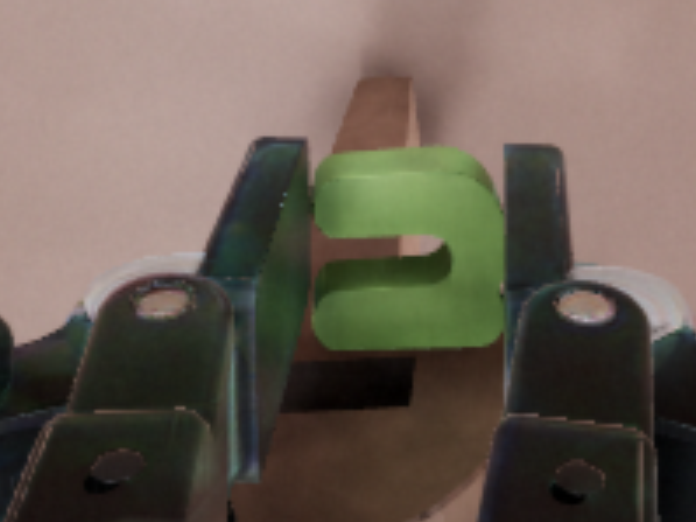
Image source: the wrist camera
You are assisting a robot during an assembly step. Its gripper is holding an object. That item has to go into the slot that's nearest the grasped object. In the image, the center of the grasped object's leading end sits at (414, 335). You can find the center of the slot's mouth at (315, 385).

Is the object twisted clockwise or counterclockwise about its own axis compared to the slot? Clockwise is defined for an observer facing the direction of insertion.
Counterclockwise
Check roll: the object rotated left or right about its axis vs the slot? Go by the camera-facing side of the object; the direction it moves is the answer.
Right
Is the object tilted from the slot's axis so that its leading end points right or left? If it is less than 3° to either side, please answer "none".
Left
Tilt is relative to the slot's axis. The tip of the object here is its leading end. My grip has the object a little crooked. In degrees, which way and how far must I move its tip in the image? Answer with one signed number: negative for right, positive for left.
-4.9°
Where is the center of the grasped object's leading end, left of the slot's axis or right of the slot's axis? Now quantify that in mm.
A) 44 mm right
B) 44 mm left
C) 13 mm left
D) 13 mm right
D
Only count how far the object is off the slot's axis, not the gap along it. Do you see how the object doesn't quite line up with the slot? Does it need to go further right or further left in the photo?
It needs to go further left.
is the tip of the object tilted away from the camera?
no
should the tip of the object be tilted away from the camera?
yes
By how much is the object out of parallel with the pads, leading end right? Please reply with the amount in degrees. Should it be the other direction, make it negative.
2.6
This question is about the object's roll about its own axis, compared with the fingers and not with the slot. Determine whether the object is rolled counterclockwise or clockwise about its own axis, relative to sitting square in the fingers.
Counterclockwise
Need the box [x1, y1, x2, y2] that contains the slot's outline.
[210, 355, 416, 416]
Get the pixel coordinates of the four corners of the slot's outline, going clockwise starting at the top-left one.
(226, 365), (416, 355), (410, 407), (210, 416)
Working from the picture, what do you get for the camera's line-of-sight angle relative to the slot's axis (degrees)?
51.2°
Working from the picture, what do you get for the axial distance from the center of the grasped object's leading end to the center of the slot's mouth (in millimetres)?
6 mm
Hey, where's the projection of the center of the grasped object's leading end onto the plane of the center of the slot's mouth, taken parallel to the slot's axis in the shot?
(419, 373)
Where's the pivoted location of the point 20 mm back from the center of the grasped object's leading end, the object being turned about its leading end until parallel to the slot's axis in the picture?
(396, 197)
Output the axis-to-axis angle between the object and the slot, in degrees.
9.6°
